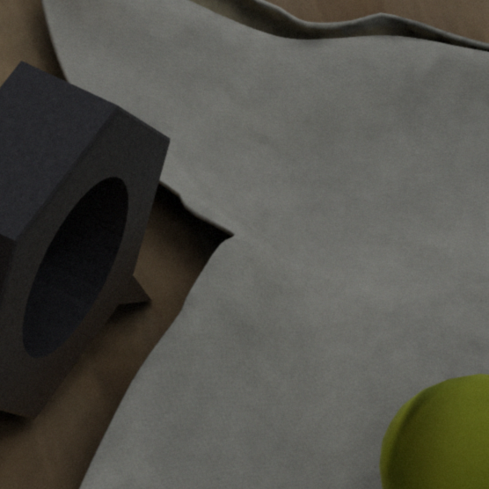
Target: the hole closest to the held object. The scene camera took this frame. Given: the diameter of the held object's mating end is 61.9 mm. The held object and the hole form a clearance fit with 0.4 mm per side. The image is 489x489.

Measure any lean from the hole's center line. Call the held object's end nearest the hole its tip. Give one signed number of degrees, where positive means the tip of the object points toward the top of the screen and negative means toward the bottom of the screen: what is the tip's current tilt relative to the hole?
3.7
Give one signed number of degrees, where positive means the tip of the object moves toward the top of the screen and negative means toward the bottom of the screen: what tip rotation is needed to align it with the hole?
-3.7
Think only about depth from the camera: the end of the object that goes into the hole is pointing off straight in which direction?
Toward the camera
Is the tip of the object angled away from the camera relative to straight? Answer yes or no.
no
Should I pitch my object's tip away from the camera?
Yes.
